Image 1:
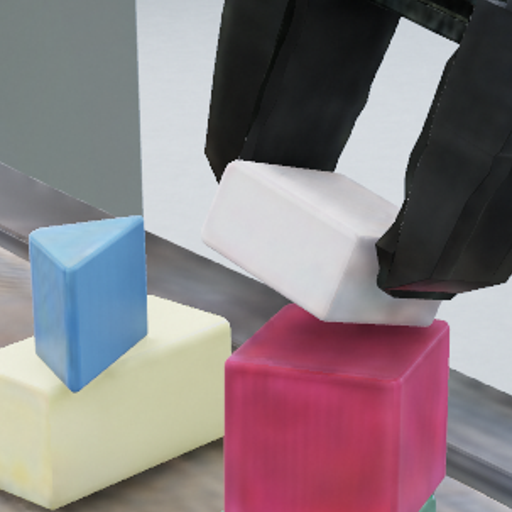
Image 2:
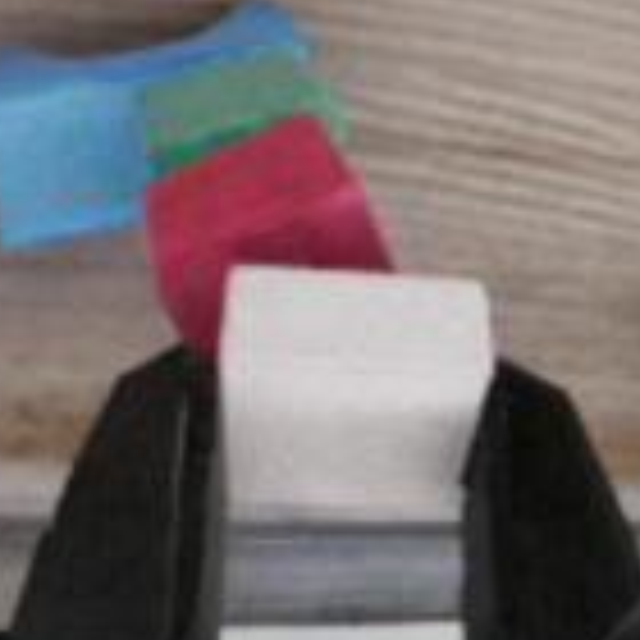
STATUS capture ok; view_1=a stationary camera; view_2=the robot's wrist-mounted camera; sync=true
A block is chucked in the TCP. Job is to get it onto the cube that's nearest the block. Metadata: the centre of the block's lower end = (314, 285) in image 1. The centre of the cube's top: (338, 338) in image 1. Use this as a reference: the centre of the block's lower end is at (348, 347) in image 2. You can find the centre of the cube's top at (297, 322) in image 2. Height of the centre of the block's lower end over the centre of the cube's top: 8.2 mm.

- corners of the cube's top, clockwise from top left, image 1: (220, 359), (286, 298), (451, 317), (395, 381)
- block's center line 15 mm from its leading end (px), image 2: (346, 443)
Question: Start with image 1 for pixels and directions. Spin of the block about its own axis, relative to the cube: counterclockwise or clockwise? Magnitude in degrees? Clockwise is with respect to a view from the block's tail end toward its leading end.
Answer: clockwise, 23 degrees
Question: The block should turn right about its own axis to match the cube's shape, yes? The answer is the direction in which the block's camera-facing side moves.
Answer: yes
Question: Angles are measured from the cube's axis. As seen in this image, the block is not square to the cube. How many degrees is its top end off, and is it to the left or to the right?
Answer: 22 degrees, to the right
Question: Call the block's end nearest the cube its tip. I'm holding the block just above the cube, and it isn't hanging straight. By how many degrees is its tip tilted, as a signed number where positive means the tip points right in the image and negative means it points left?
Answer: -22°
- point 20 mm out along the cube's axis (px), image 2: (332, 406)
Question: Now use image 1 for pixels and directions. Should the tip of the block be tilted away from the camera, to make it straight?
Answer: Yes
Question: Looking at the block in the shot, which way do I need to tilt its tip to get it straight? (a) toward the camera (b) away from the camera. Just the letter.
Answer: b
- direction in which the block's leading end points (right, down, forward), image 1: [-0.36, 0.90, 0.25]
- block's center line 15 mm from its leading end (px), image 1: (348, 202)
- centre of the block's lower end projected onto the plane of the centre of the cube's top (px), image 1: (314, 331)
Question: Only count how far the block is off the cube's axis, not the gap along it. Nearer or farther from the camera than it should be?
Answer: farther
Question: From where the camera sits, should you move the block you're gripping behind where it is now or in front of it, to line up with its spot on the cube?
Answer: In front
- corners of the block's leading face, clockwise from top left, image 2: (227, 260), (485, 276), (449, 421), (229, 409)
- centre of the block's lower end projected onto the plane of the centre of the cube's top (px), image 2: (333, 315)
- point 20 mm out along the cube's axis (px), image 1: (337, 222)
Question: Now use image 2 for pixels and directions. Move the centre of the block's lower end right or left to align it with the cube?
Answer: left
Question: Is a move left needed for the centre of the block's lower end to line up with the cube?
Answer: yes
